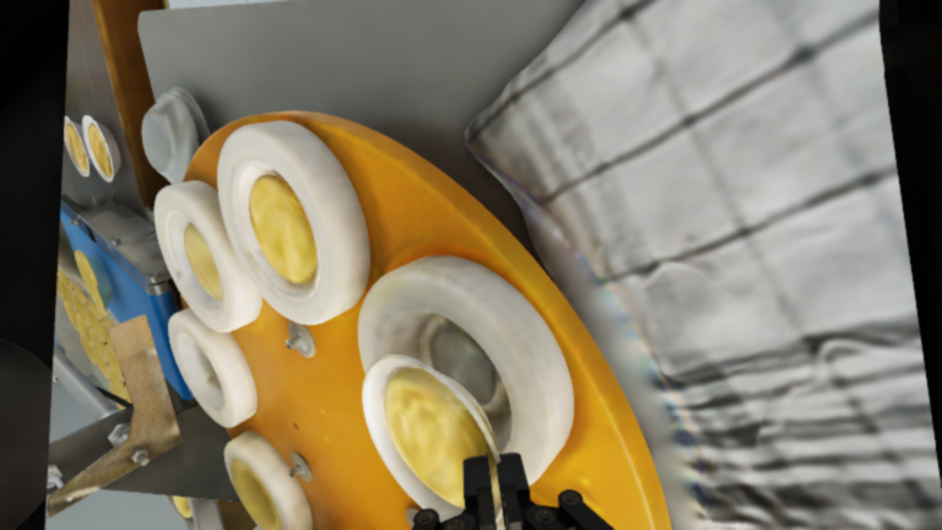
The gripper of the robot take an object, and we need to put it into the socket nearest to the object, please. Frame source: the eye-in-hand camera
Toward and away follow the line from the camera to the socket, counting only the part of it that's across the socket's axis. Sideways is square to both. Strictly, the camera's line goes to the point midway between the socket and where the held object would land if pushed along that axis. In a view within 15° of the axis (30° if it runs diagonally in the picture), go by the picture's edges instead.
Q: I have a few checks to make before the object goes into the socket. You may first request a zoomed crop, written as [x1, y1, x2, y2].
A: [230, 180, 580, 530]
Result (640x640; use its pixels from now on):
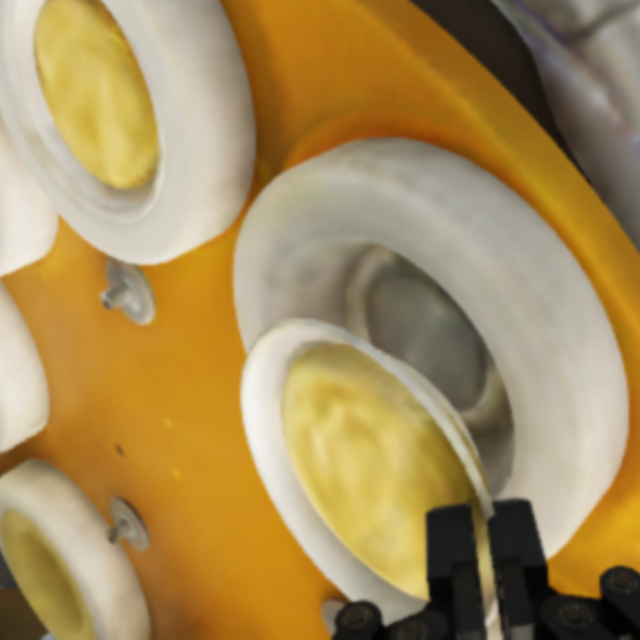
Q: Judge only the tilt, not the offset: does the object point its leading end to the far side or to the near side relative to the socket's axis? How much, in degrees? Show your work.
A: Leading end at x=402, y=445
10 mm back along its center line: x=371, y=471
If it were straight, that would be at x=371, y=471
The difference has a component of 0.3 px to the far side
At about 2.54 px/mm, that's 0.3 / 2.54 = 0.1 mm
Its rear end leans asin(0.1 / 10) = 1° that way, so its leading end points to the near side
Answer: near side, 1°
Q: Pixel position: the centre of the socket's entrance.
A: x=384, y=380
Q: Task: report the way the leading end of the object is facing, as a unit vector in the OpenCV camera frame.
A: [0.63, -0.31, 0.71]
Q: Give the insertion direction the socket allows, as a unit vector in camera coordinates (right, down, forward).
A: [0.61, -0.32, 0.72]
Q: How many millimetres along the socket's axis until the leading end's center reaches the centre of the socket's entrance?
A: 5.0 mm
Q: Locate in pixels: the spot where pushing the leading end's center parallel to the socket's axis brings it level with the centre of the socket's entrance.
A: x=416, y=433
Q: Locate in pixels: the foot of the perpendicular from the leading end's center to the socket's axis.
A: x=370, y=391
